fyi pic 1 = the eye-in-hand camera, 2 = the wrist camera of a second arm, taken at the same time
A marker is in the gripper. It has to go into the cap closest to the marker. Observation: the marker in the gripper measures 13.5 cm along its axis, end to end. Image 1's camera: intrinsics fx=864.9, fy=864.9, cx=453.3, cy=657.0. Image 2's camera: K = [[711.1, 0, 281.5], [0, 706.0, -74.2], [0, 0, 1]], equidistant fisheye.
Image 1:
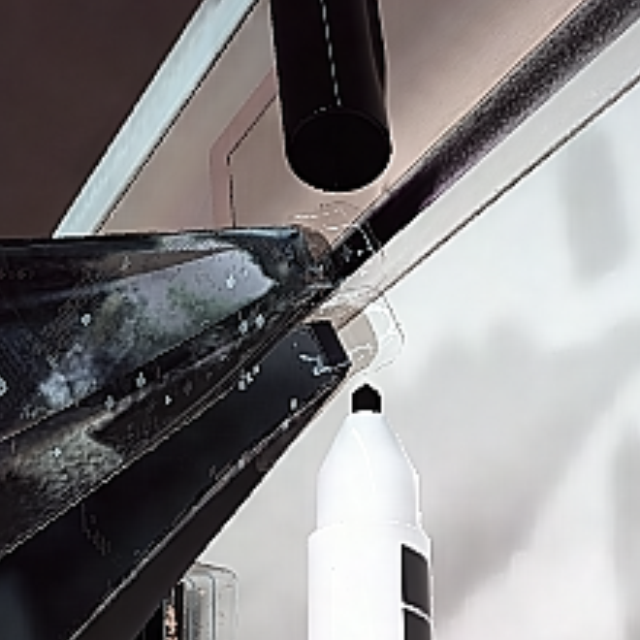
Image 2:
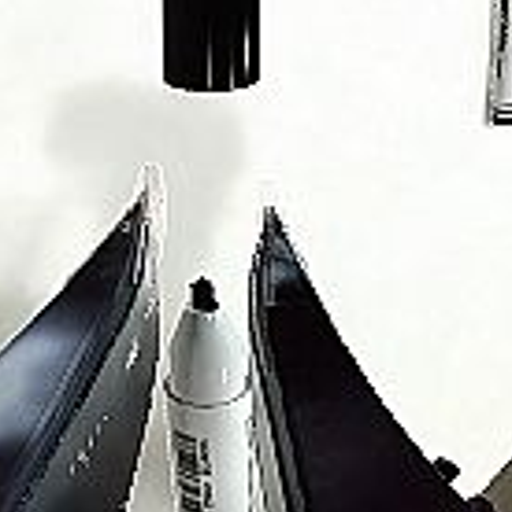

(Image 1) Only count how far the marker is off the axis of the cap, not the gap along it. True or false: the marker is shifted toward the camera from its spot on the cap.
False
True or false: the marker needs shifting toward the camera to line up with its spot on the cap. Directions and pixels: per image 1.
True
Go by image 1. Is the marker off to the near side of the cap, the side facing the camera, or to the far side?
far
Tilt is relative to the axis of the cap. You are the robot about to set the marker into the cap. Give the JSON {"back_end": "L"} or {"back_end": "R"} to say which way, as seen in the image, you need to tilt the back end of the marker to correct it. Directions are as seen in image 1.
{"back_end": "R"}
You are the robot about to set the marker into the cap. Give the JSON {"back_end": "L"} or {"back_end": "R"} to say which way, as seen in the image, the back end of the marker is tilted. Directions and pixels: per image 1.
{"back_end": "L"}
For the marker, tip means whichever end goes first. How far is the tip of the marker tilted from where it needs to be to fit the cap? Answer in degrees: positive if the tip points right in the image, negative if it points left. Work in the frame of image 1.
+5°
